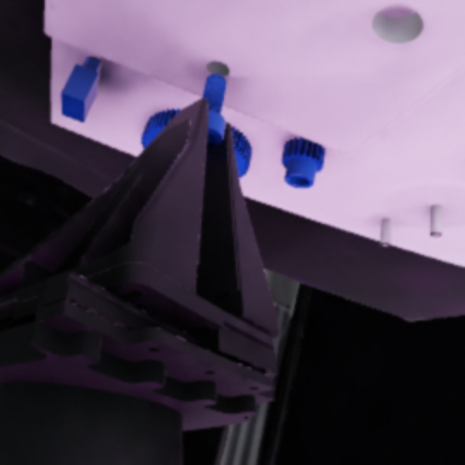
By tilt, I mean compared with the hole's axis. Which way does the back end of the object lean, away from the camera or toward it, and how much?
Toward the camera, 6 degrees.
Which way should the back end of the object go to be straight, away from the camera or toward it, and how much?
Away from the camera, 6 degrees.
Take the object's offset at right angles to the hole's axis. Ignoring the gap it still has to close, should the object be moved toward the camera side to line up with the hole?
Yes
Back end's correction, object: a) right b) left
b
